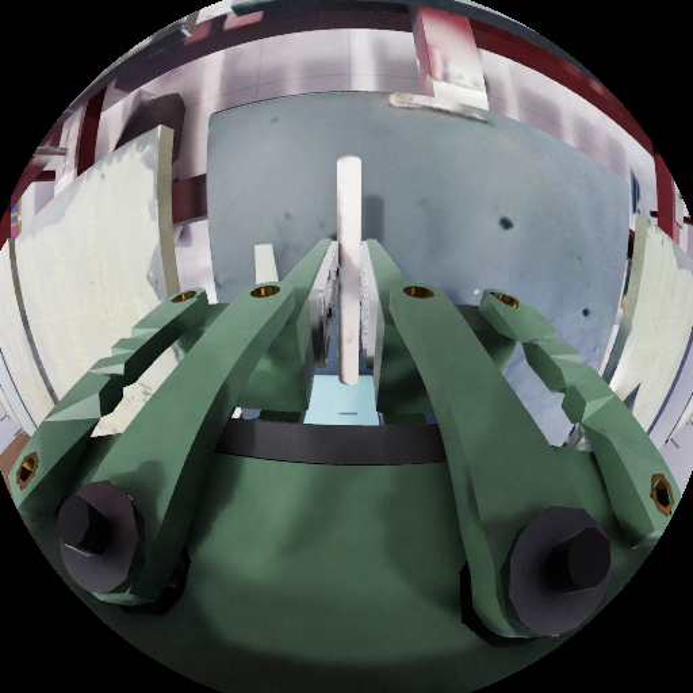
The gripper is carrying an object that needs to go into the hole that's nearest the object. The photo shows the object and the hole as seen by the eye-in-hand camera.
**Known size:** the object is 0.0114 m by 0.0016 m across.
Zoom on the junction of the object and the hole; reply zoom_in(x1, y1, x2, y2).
zoom_in(260, 300, 400, 440)
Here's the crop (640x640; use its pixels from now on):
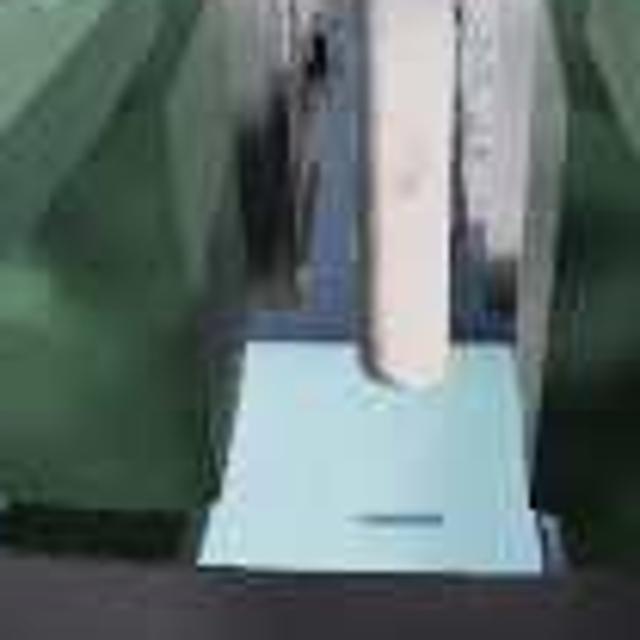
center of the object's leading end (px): [401, 387]
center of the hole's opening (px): [397, 519]
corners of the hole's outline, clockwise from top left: [354, 512], [441, 512], [442, 525], [353, 525]
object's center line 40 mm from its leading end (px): [403, 92]
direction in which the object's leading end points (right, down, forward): [0.00, 0.90, 0.43]
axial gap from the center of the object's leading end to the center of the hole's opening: 25.2 mm
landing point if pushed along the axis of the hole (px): [402, 534]

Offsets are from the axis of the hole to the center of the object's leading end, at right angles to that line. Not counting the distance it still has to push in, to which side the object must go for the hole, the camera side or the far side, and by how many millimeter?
To the far side, 3.4 mm.

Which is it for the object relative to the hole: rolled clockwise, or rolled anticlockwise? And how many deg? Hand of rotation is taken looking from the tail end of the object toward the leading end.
Hard to tell from this view: somewhere between 22° clockwise and 7° anticlockwise. A closer look or another angle would help.
